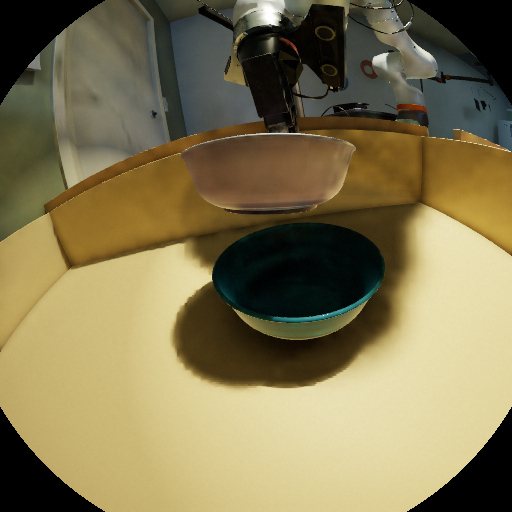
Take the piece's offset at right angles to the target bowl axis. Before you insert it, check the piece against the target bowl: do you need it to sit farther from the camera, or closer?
Closer

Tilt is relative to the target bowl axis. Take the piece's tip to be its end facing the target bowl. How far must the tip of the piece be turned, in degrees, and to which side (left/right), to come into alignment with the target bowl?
6 degrees, right

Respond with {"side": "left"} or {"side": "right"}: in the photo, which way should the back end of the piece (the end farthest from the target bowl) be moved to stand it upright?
{"side": "left"}

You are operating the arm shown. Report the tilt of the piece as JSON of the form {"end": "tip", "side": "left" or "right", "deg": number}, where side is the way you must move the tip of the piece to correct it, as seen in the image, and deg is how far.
{"end": "tip", "side": "right", "deg": 6}

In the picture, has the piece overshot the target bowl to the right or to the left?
It has overshot to the left.

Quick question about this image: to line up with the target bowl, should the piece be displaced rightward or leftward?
It should be displaced rightward.

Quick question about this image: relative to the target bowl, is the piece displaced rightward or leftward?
It's displaced leftward.

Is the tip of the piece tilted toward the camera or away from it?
toward

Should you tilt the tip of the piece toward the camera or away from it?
away

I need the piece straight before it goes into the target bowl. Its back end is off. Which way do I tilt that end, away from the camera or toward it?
Toward the camera.
